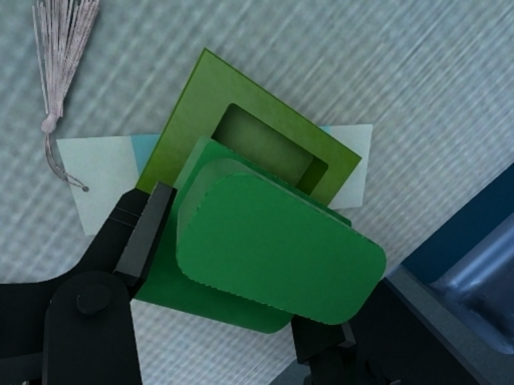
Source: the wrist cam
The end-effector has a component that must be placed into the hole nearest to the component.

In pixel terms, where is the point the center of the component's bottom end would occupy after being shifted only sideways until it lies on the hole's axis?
(260, 204)
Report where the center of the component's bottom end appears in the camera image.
(230, 228)
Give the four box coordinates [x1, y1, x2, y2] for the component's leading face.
[131, 133, 314, 300]
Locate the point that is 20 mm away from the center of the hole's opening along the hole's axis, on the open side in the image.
(258, 200)
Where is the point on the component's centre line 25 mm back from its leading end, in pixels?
(242, 255)
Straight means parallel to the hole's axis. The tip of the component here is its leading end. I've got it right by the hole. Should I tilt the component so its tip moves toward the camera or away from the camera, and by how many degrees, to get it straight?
Tip toward the camera, 2.1°
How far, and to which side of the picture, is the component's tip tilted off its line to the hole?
7.8° to the left
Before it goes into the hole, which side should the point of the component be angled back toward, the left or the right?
It should be angled back toward the right.
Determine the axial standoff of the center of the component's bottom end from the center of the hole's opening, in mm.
25.7
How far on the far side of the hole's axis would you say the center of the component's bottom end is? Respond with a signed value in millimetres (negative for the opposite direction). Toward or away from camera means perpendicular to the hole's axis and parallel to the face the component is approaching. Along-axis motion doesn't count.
+7.4
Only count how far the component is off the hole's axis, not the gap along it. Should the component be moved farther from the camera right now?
No
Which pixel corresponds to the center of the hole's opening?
(252, 186)
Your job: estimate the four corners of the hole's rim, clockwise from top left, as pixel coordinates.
(230, 100), (330, 165), (269, 253), (171, 209)
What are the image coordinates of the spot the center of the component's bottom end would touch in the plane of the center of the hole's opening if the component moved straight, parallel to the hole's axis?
(227, 206)
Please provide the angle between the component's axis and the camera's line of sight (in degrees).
26.6
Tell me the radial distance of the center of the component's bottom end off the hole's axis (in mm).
18.3
